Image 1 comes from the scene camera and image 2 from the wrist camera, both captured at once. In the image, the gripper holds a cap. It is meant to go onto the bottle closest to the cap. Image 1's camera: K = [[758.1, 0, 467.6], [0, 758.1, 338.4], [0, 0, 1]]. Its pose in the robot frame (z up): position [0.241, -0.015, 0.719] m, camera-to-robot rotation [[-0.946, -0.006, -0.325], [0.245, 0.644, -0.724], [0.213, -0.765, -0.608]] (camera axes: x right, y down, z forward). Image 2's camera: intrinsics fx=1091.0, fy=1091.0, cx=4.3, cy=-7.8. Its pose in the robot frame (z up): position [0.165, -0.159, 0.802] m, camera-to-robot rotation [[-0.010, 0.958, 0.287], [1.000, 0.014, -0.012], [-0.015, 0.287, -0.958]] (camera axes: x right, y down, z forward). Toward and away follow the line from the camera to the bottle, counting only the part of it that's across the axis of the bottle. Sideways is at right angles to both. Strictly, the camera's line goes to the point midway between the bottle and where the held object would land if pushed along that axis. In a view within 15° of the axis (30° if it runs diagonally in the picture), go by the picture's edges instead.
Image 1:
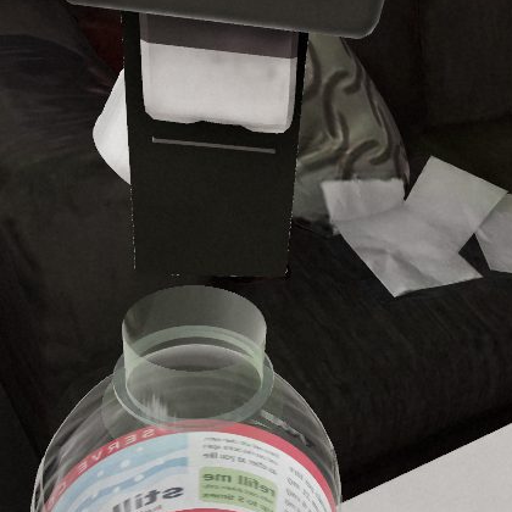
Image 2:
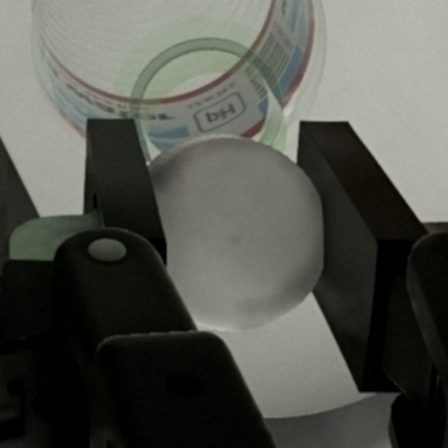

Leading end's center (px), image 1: [184, 168]
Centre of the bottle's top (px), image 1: [196, 371]
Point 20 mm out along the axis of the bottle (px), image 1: [195, 284]
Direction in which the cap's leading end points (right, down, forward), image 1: [-0.57, 0.70, 0.44]
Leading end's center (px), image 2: [218, 226]
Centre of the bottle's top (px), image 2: [206, 112]
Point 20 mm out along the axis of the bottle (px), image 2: [226, 160]
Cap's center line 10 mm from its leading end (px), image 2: [231, 233]
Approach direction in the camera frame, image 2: [0.02, -0.29, 0.96]
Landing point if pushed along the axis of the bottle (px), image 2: [181, 120]
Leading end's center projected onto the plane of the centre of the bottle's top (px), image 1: [187, 355]
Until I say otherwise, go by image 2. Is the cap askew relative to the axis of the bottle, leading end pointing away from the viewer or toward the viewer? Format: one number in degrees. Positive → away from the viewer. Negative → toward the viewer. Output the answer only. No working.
21
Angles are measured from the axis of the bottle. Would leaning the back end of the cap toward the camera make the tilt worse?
Yes
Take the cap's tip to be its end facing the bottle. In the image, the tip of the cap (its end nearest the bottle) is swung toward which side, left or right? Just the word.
left
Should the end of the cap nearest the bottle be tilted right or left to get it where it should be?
right
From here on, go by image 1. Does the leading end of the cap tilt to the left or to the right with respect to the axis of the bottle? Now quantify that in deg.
23° left
